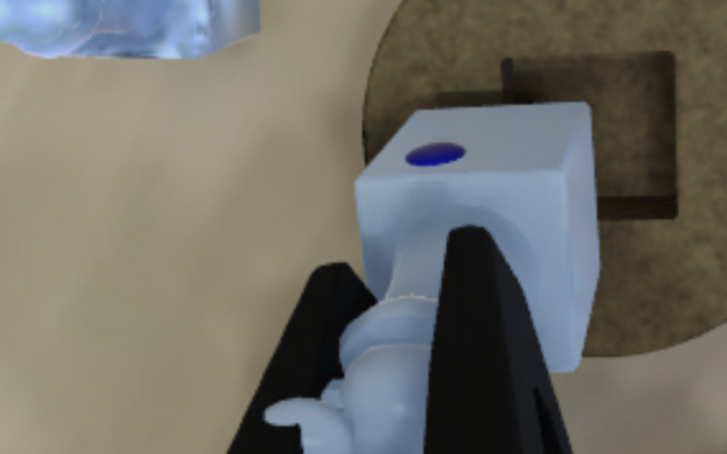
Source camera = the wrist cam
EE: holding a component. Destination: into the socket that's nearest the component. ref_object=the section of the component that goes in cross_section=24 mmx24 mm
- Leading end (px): (506, 190)
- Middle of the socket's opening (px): (589, 138)
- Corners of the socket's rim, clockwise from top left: (500, 57), (674, 50), (677, 219), (508, 222)
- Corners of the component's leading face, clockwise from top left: (412, 109), (590, 100), (601, 271), (429, 274)
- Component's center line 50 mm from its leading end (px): (436, 335)
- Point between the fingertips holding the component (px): (417, 268)
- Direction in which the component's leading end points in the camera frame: [0.24, -0.29, 0.93]
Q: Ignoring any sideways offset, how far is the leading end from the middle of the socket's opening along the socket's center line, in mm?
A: Can't tell exactly from nearly end-on: roughly 3 to 24 mm. A look from the side would help.
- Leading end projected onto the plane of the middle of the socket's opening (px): (519, 165)
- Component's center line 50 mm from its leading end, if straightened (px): (448, 305)
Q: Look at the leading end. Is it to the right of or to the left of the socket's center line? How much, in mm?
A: Left, 10.0 mm
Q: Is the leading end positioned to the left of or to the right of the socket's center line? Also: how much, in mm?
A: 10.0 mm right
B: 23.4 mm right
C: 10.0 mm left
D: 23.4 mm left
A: C
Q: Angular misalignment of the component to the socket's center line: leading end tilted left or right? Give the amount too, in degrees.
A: Right, 1.4°
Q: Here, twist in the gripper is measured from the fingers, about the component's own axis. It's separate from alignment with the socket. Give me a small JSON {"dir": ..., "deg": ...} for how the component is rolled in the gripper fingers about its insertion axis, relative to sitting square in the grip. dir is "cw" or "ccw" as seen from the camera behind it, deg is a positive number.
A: {"dir": "cw", "deg": 8.3}
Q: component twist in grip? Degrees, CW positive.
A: +8.3°
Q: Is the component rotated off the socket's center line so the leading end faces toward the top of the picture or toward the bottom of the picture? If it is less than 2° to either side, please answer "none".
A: Up
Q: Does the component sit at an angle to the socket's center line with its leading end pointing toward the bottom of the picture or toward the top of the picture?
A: Up
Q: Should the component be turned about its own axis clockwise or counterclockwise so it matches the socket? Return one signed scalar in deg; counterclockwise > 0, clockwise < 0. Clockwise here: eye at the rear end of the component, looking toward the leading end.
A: -1.4
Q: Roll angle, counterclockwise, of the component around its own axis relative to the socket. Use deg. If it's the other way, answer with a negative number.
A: 1.4
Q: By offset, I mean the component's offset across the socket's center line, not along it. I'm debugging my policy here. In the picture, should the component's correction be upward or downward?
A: Upward
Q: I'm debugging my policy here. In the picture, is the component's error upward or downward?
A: Downward
